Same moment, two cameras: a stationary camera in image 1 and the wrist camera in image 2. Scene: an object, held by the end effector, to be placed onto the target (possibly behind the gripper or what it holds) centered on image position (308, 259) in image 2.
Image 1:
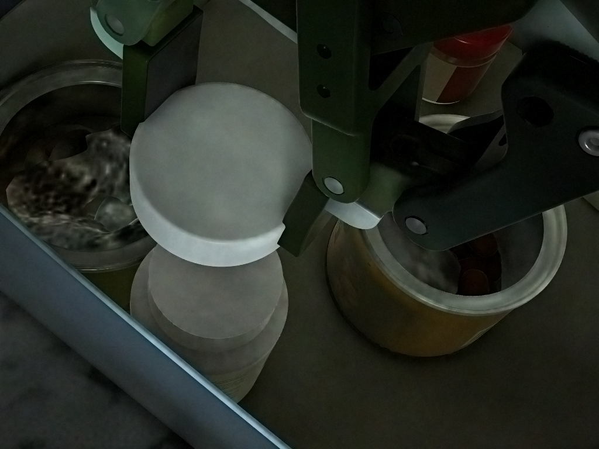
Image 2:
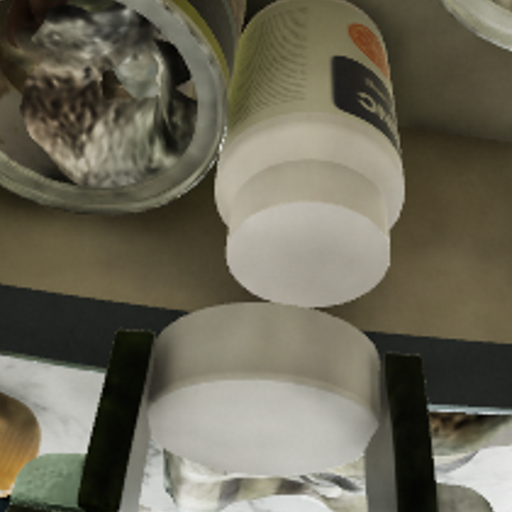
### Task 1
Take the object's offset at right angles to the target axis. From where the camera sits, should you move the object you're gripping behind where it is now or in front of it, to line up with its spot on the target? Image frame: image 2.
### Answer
Behind
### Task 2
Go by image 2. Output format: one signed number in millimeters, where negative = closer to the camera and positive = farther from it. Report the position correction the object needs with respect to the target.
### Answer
8
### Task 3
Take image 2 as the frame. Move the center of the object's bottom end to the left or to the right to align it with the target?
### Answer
right
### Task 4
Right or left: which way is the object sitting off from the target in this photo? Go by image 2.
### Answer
left
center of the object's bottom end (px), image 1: x=219, y=186
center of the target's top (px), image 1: x=216, y=273
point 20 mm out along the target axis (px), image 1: x=223, y=248
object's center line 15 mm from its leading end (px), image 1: x=224, y=159
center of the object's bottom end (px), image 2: x=265, y=367
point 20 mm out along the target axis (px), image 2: x=306, y=326
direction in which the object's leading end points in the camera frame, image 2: [0.08, -0.73, 0.67]
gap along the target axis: 36 mm
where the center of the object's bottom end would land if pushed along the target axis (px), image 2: x=274, y=236
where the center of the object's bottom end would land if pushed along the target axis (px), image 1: x=208, y=239
